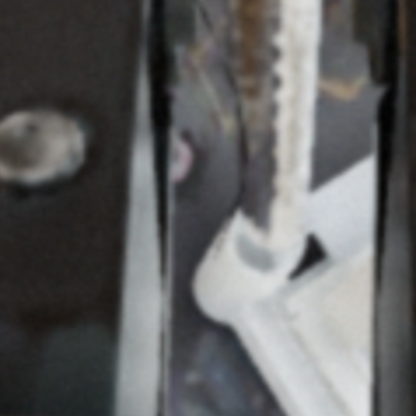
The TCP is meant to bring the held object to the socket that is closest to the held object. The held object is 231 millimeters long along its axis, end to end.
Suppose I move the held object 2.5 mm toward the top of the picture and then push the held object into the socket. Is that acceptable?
No. That move goes the wrong way. Tilt the held object's top 11.7 degrees right, pivoting on its bottom. Shift the held object 2.5 mm toward the bottom of the picture. Then push it straight in.
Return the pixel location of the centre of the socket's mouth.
[265, 238]
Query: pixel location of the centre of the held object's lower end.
[274, 218]
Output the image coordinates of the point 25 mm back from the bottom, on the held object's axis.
[274, 186]
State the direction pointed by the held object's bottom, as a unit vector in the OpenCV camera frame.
[0.02, 0.50, 0.87]
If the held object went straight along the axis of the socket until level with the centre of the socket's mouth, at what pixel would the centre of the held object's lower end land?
[266, 228]
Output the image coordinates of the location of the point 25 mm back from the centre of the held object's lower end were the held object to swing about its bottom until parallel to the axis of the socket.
[296, 188]
